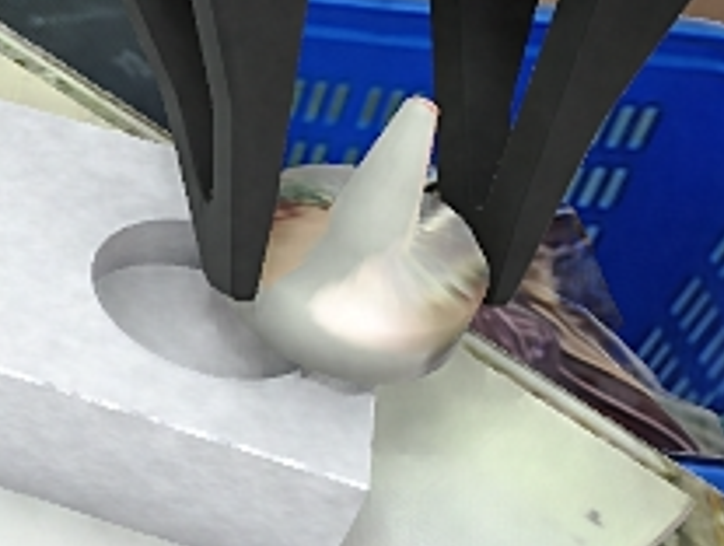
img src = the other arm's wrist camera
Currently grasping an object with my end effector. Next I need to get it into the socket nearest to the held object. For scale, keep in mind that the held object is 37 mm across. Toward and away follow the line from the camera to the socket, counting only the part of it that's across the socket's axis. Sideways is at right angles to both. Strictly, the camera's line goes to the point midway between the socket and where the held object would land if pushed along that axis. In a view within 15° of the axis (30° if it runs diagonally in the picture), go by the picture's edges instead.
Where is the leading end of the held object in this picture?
(338, 299)
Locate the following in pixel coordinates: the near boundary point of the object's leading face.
(310, 374)
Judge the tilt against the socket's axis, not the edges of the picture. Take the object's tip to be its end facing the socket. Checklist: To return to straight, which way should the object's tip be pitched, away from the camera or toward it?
The tip should be pitched 5° toward the camera.
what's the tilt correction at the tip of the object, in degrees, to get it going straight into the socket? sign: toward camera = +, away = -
+5°
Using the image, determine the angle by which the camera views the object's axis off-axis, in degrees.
48
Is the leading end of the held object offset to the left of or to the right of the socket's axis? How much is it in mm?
18.5 mm right
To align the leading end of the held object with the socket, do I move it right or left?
Left
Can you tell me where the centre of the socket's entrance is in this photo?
(208, 295)
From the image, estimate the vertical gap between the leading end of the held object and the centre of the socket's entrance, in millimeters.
3.9
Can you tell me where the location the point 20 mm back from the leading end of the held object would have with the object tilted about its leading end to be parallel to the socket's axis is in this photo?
(381, 205)
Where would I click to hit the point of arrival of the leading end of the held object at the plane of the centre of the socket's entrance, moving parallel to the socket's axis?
(330, 316)
